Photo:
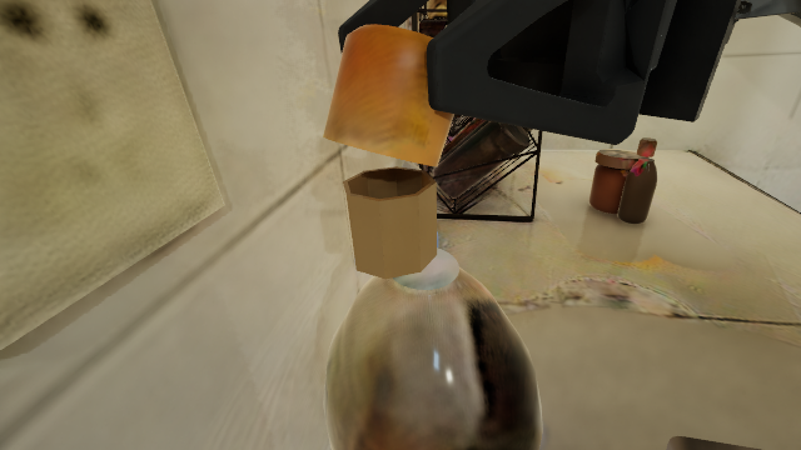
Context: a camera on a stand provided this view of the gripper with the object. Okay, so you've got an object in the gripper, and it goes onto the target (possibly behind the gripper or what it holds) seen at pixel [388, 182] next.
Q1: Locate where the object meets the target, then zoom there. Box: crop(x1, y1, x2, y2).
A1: crop(280, 0, 550, 270)
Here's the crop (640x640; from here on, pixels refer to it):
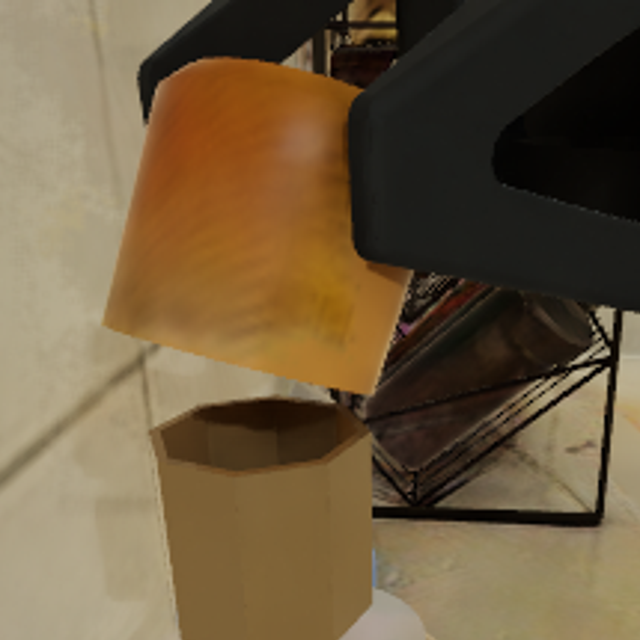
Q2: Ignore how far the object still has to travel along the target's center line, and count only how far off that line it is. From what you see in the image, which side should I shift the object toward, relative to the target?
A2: The right
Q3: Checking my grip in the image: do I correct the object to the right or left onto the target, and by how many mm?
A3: Right, 1 mm
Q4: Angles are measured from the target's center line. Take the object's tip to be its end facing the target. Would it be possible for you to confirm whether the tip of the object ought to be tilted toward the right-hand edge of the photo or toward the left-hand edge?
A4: It ought to be tilted toward the right-hand edge.
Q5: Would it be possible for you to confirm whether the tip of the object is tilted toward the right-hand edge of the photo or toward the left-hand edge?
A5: It is tilted toward the left-hand edge.
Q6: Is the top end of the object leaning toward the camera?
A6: No
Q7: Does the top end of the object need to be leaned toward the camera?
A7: Yes
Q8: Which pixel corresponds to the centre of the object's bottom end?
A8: (239, 359)
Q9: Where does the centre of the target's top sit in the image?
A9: (257, 431)
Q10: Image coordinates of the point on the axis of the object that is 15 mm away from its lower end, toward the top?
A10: (270, 232)
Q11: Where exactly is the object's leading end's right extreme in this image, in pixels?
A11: (375, 394)
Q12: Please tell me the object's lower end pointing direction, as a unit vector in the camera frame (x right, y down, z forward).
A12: [-0.25, 0.94, 0.22]
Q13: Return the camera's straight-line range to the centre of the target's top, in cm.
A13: 11.0 cm
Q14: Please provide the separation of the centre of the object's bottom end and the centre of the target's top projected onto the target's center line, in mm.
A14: 10
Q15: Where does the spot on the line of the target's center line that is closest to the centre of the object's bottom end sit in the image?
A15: (251, 356)
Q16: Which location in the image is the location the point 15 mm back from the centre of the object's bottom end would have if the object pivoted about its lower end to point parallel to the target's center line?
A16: (229, 228)
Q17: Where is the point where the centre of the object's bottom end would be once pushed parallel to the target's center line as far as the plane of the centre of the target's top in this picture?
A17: (246, 435)
